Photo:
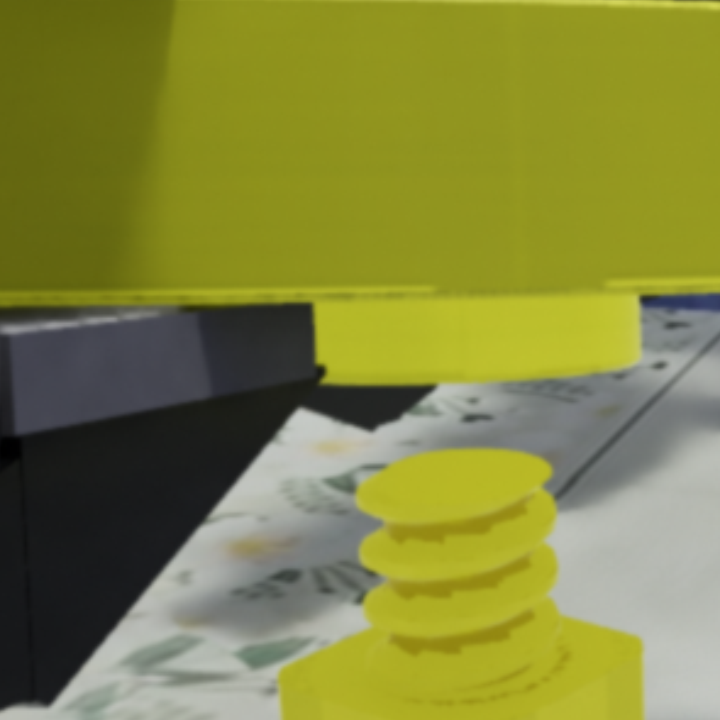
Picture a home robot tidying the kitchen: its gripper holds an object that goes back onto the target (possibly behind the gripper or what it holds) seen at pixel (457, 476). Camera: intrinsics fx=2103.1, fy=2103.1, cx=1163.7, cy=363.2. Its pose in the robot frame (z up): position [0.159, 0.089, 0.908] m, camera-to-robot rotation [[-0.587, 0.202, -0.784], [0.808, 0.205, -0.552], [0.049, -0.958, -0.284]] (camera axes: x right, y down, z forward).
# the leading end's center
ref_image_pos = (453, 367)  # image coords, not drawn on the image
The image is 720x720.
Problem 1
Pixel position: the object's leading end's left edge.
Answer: (256, 373)

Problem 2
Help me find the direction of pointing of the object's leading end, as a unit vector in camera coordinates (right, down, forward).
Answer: [0.00, 1.00, 0.09]

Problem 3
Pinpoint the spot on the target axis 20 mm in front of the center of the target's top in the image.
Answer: (449, 308)

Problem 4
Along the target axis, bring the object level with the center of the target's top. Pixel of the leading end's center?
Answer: (459, 476)

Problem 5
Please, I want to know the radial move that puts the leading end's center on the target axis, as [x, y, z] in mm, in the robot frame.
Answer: [0.1, -0.2, 0.0]

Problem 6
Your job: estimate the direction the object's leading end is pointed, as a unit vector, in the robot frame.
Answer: [0.13, 0.16, -0.98]

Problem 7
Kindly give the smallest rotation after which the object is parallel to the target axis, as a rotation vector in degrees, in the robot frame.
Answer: [-9, 7, 0]

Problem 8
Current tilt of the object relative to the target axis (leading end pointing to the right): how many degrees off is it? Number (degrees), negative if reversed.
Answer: -0.8

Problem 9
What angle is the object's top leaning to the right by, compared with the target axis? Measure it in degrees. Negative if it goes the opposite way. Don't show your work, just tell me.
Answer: +0.8

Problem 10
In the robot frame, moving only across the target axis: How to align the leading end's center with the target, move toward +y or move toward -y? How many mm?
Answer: 0 mm

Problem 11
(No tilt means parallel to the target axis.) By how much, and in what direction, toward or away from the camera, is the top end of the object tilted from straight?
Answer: 11.9° away from the camera

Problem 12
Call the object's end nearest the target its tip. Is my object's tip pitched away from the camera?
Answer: No.

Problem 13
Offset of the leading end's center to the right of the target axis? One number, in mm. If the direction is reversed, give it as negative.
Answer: 0

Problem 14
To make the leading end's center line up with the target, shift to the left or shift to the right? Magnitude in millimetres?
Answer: 0 mm

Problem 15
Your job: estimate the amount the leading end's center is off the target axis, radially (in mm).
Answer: 0 mm
